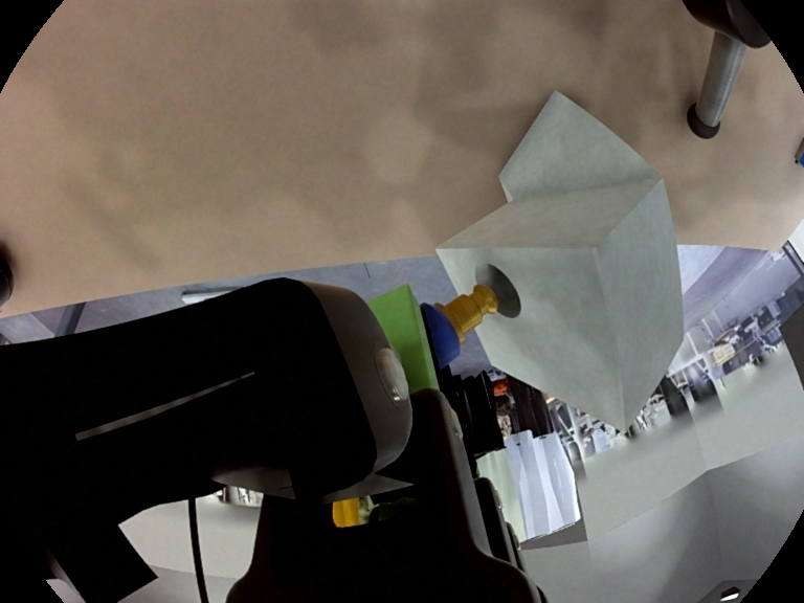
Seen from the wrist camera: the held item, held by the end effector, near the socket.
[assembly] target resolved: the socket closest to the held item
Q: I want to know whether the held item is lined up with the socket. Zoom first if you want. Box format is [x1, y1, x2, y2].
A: [410, 220, 570, 380]
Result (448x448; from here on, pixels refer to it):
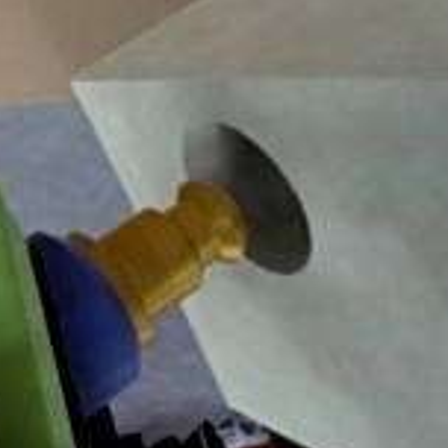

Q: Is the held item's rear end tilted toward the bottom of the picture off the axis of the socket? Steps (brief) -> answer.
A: Leading end at (223, 212)
20 mm back along its center line: (70, 317)
If it were straight, that would be at (75, 323)
The difference has a component of 7.6 px toward the top of the picture
At about 10.22 px/mm, that's 7.6 / 10.22 = 0.7 mm
Its rear end leans asin(0.7 / 20) = 2° that way, so its leading end points toward the bottom of the picture
Answer: No

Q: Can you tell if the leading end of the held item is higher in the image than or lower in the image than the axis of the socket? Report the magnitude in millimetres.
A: Higher, 0.2 mm

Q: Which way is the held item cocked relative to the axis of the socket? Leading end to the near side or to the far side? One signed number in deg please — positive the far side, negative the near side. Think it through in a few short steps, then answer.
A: Leading end at (223, 212)
20 mm back along its center line: (70, 317)
If it were straight, that would be at (75, 323)
The difference has a component of 0.6 px to the far side
At about 2.61 px/mm, that's 0.6 / 2.61 = 0.2 mm
Its rear end leans asin(0.2 / 20) = 1° that way, so its leading end points to the near side
Answer: -1

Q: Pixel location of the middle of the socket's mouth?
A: (244, 199)

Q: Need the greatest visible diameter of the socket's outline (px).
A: 183 px

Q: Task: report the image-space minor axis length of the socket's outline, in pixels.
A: 86 px

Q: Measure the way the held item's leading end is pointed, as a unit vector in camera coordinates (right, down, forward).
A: [0.83, -0.52, 0.21]

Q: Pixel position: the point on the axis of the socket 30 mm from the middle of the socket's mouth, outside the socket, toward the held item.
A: (24, 362)

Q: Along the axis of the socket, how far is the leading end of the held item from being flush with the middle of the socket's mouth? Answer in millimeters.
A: 4.0 mm

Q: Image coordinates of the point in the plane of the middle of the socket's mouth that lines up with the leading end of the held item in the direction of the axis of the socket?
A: (250, 192)

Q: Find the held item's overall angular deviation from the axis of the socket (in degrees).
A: 2 deg
